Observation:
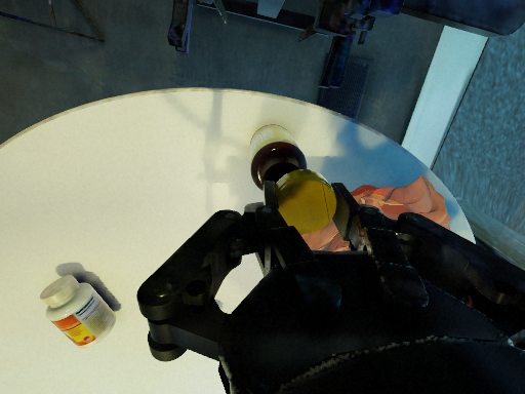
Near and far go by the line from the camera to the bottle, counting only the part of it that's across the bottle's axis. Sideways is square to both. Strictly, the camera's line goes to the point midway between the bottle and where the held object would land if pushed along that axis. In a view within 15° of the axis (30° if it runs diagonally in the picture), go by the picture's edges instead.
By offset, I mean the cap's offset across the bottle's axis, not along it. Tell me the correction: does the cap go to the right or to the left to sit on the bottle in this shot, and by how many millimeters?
To the left, 8.7 millimeters

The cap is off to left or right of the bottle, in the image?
Right

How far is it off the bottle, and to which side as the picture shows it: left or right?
8.7 mm to the right
